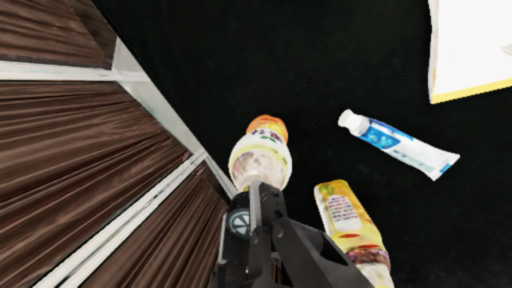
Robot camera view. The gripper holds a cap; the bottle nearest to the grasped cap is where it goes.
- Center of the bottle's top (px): (253, 196)
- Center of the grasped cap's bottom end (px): (251, 207)
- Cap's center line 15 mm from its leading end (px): (248, 224)
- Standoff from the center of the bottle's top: 10.5 mm
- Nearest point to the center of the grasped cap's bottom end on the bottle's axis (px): (251, 204)
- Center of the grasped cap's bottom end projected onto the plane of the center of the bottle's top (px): (253, 199)

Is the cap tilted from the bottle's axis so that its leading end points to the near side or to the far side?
Near side

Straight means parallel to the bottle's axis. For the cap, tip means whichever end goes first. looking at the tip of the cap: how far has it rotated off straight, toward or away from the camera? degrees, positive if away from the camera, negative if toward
-9°

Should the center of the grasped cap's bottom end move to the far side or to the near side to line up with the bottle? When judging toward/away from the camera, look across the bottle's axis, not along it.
Near side

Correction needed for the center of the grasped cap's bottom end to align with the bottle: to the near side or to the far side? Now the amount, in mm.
Near side, 2.5 mm
